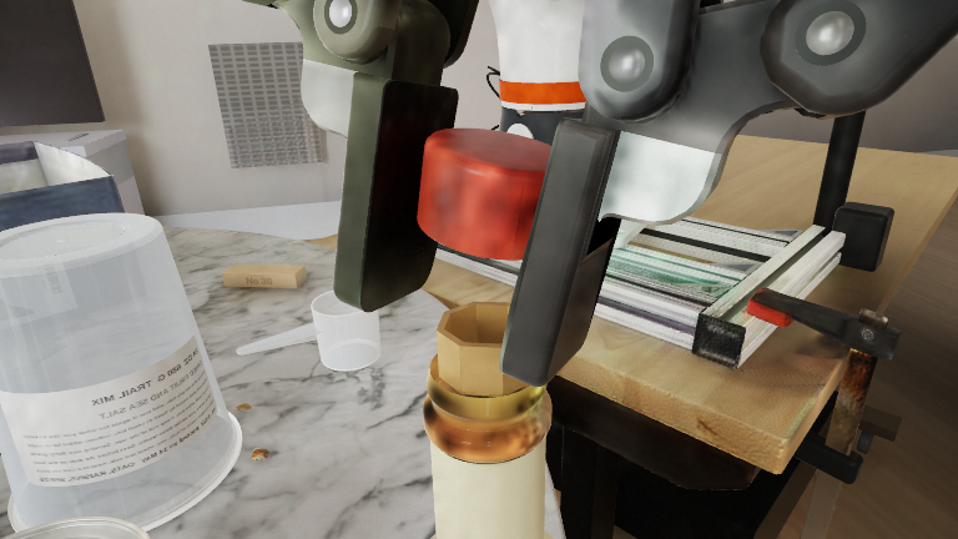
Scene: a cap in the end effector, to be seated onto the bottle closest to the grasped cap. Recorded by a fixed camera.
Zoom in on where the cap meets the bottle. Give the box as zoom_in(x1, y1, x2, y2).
zoom_in(280, 130, 610, 460)
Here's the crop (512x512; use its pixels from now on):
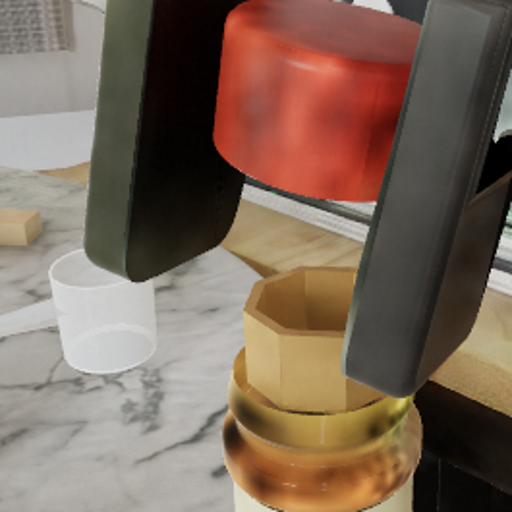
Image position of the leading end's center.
(323, 151)
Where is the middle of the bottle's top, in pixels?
(321, 298)
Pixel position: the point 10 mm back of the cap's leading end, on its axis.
(340, 63)
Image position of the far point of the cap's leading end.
(324, 112)
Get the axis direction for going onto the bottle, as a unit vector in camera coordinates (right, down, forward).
[0.03, 0.92, 0.38]
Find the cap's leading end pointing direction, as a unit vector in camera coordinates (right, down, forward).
[-0.17, 0.88, 0.44]
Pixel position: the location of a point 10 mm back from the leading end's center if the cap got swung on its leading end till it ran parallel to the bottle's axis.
(321, 60)
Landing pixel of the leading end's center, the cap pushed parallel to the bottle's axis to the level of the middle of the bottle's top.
(327, 318)
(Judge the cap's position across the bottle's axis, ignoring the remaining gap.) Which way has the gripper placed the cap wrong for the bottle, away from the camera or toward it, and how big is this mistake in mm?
Toward the camera, 5 mm.
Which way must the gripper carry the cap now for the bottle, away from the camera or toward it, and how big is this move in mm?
Away from the camera, 5 mm.
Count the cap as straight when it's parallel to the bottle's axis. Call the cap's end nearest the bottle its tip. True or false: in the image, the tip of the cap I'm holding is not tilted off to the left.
False
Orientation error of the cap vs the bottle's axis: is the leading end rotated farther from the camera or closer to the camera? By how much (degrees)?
4.2 degrees farther
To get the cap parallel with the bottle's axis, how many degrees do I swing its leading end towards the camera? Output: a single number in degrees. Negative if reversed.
4.2
